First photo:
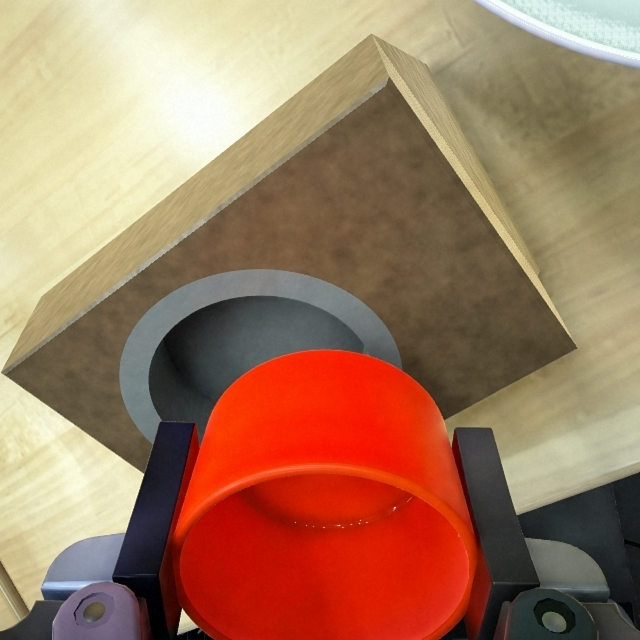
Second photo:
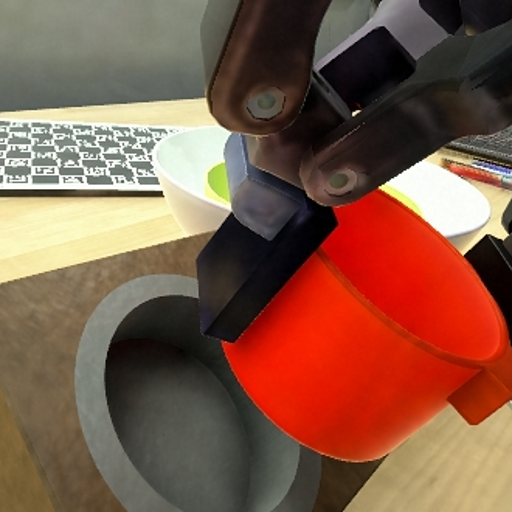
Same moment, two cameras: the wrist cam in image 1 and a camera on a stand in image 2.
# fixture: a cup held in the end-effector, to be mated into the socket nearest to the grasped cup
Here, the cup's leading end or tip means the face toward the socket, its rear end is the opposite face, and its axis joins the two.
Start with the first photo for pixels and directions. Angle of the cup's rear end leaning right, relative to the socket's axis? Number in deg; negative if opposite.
-3
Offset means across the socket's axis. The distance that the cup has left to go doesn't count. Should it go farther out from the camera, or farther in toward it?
Farther out from the camera, 3 mm.
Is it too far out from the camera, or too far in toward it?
Too far in toward the camera, 3 mm.
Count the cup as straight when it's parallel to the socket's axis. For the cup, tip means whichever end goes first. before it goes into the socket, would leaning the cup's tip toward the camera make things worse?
no
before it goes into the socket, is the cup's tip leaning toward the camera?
no
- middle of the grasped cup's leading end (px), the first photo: [325, 441]
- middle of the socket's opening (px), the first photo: [262, 389]
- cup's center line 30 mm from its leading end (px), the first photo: [323, 556]
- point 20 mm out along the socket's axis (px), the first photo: [259, 451]
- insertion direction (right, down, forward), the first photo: [-0.04, -0.58, 0.81]
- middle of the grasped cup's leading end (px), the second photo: [306, 356]
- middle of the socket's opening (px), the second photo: [209, 393]
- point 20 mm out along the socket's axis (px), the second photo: [258, 348]
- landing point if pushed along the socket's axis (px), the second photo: [256, 398]
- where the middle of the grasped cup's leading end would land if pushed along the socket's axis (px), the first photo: [322, 380]
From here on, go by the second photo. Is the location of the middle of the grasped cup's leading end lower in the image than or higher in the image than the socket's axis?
lower
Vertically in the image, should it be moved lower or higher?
Higher
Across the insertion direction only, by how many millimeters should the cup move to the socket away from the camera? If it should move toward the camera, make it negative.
-12 mm
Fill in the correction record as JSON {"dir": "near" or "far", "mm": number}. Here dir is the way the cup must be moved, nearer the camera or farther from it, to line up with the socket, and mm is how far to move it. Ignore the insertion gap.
{"dir": "near", "mm": 12}
